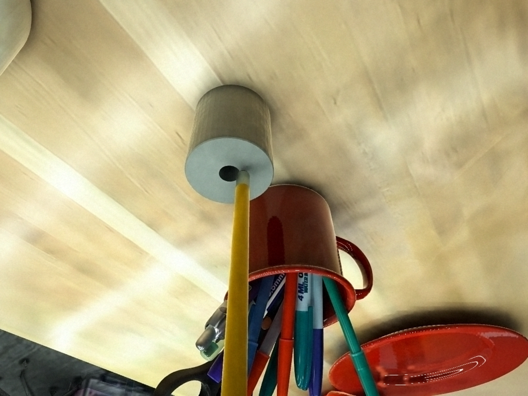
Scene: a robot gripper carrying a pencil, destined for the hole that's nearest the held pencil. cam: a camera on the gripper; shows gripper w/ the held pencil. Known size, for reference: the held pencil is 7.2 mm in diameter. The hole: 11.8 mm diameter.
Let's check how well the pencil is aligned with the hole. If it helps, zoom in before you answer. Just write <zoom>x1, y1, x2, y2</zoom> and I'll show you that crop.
<zoom>200, 140, 300, 240</zoom>
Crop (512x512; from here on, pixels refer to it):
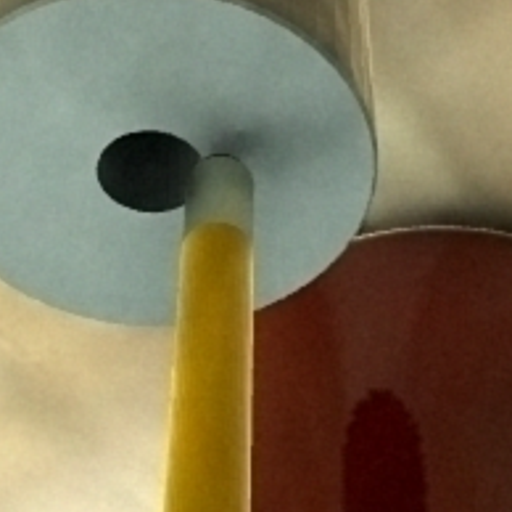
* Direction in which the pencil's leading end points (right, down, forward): [-0.03, -0.56, 0.83]
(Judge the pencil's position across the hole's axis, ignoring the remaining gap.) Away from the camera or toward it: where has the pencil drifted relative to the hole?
Toward it
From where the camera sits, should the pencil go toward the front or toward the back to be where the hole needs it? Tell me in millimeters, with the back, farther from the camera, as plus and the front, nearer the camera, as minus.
+3 mm
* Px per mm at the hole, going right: 9.3
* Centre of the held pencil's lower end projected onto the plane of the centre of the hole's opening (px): [221, 155]
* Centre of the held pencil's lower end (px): [220, 175]
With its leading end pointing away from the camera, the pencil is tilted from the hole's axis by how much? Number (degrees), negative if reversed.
11
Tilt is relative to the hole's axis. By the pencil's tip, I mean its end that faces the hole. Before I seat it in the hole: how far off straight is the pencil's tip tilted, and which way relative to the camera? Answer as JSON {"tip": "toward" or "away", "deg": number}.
{"tip": "away", "deg": 11}
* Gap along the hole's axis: 3 mm
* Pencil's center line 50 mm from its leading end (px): [208, 478]
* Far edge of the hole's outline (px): [150, 212]
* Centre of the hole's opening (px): [151, 172]
